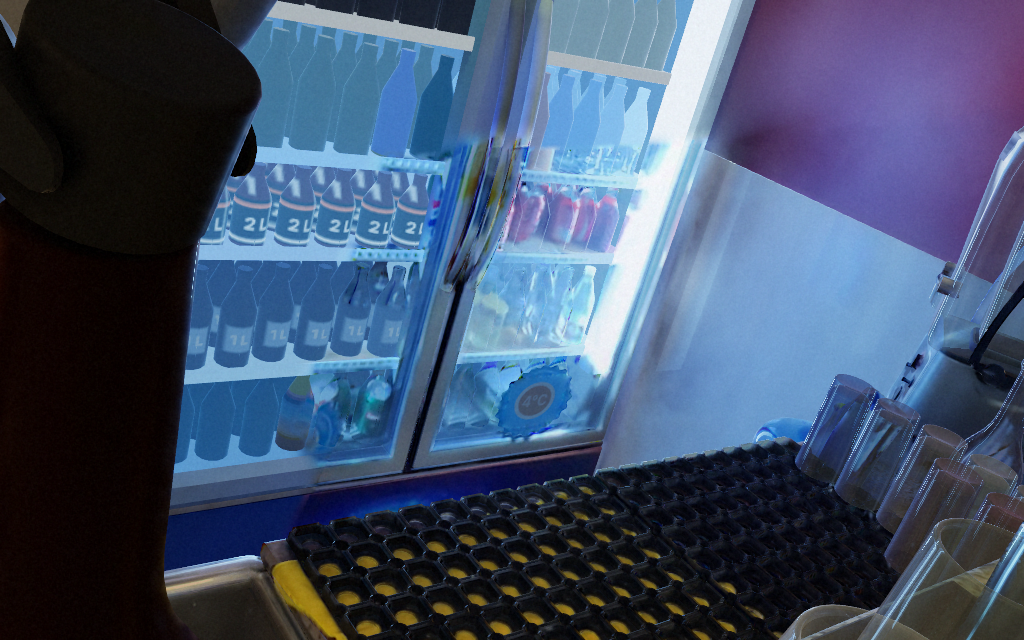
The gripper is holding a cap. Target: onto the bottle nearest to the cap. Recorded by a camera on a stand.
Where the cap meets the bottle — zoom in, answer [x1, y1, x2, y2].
[0, 0, 420, 420]
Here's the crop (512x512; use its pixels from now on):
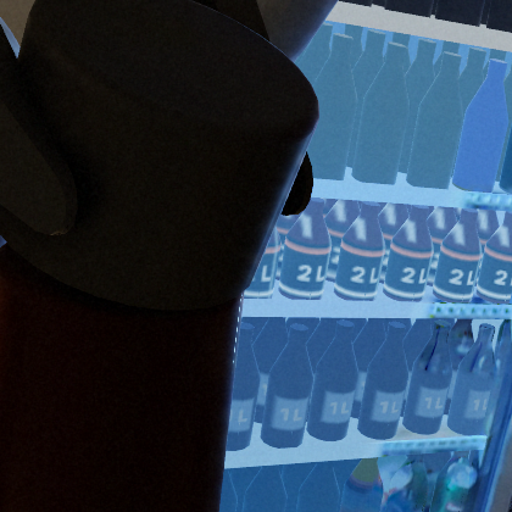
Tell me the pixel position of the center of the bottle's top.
(125, 265)
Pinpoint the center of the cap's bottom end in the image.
(129, 226)
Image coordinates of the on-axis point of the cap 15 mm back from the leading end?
(163, 121)
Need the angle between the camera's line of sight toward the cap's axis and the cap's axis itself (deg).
57
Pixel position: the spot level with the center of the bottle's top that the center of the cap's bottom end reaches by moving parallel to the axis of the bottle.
(125, 263)
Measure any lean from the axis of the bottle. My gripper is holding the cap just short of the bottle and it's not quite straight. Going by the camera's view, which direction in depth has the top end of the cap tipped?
Toward the camera
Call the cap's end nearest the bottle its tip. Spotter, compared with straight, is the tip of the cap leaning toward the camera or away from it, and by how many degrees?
Away from the camera, 15°
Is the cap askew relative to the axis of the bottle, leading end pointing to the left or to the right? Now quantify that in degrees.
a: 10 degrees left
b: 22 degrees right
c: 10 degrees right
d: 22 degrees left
a
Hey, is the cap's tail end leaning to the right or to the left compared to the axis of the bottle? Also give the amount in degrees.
10 degrees right
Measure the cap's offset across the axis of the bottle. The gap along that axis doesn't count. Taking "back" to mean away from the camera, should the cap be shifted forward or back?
forward
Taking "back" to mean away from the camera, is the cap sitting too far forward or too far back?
too far back
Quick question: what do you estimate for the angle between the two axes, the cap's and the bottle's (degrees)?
18
